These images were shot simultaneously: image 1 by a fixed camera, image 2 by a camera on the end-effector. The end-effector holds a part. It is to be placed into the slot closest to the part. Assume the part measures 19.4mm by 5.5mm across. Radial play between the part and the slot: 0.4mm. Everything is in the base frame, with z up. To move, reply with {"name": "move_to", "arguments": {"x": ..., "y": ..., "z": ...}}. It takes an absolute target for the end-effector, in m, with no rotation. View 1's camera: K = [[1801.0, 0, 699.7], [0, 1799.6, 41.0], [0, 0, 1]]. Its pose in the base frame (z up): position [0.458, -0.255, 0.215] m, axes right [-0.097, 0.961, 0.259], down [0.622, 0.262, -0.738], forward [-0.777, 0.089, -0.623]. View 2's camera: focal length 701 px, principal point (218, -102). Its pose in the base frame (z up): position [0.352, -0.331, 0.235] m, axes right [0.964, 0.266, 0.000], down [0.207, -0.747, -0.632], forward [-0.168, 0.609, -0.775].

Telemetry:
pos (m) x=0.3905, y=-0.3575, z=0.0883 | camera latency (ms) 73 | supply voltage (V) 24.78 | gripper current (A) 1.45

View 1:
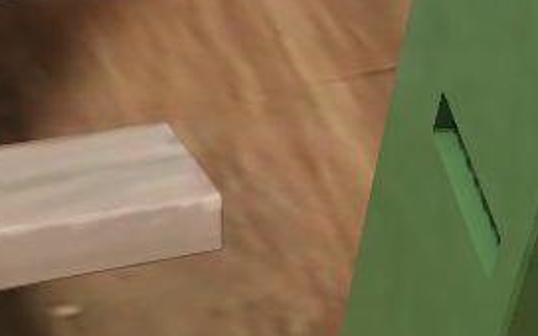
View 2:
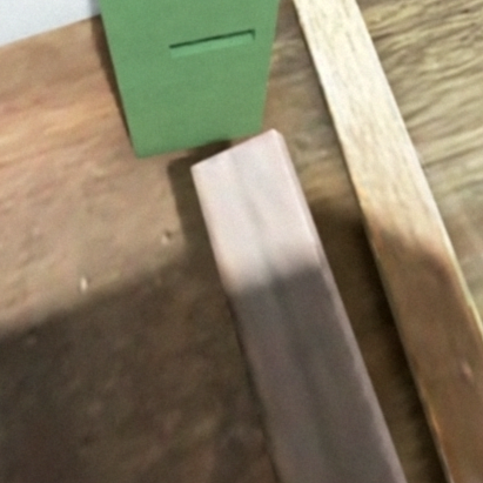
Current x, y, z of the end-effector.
x=0.3905, y=-0.3575, z=0.0883

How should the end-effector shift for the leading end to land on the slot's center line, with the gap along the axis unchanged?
{"name": "move_to", "arguments": {"x": 0.3912, "y": -0.3571, "z": 0.0854}}

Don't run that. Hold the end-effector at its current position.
{"name": "move_to", "arguments": {"x": 0.3905, "y": -0.3575, "z": 0.0883}}

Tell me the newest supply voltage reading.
24.78 V
